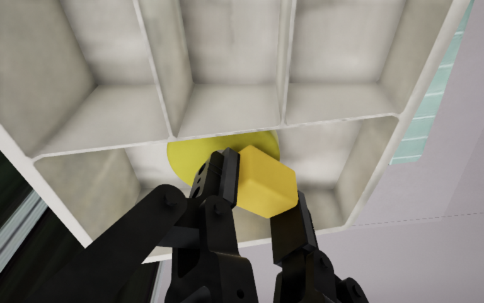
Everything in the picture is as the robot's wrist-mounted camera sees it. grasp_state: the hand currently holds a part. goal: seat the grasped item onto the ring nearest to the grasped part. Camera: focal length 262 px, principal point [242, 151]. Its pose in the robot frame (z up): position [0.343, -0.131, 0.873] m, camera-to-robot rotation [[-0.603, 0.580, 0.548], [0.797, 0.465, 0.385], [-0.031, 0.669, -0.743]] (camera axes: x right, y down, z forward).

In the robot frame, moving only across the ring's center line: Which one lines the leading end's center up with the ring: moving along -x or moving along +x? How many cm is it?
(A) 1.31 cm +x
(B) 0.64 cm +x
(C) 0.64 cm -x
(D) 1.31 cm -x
A
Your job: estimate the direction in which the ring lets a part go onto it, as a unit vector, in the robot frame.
[0.00, 0.00, -1.00]
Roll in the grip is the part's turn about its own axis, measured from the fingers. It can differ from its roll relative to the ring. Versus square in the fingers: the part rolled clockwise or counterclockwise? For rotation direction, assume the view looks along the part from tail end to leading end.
clockwise
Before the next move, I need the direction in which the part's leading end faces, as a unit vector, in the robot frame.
[-0.14, -0.11, -0.98]
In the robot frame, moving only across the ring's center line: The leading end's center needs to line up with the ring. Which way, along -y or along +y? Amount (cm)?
-y, 1.59 cm
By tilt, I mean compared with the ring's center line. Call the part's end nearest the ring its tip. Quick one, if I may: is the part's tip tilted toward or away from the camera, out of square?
Toward
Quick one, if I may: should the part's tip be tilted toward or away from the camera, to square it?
Away
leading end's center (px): [259, 166]
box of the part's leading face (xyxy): [220, 142, 296, 185]
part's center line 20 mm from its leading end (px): [259, 198]
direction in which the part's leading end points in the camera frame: [0.03, -0.79, 0.62]
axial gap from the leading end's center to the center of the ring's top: 0.38 cm
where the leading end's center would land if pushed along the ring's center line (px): [258, 161]
